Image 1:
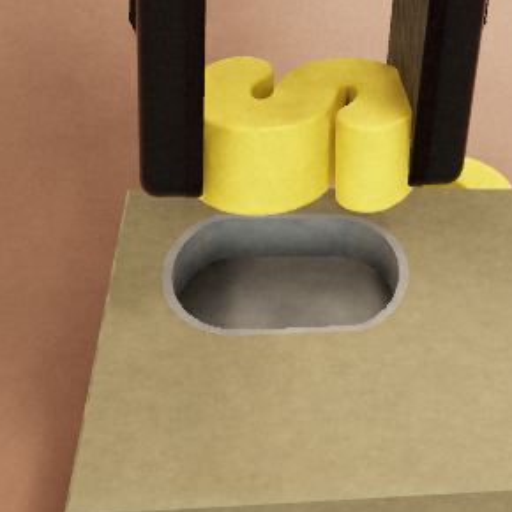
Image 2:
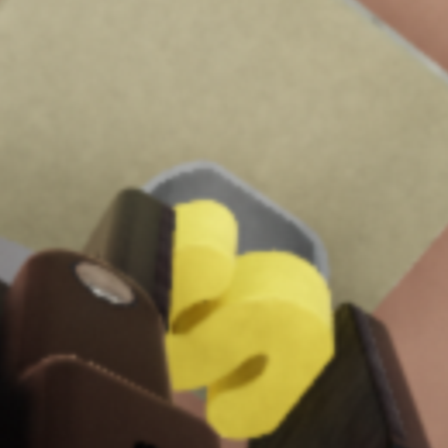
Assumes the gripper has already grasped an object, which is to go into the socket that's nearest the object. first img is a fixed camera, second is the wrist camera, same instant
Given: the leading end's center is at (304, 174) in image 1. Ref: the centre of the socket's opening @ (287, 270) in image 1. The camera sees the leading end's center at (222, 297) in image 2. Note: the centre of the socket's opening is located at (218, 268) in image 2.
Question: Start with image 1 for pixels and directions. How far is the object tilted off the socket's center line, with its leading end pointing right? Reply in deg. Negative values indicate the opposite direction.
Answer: 1
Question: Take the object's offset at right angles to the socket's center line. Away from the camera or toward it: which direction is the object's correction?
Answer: Away from the camera.
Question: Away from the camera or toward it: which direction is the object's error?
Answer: Toward the camera.
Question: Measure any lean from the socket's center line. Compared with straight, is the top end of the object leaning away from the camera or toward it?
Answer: Away
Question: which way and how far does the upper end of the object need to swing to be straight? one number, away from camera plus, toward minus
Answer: -8°
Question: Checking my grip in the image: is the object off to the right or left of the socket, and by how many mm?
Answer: Right, 1.7 mm
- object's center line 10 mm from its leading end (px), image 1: (304, 96)
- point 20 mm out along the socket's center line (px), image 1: (289, 137)
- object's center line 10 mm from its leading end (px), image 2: (219, 343)
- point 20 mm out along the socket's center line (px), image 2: (226, 331)
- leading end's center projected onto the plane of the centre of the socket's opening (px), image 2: (217, 249)
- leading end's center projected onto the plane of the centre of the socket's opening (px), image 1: (302, 280)
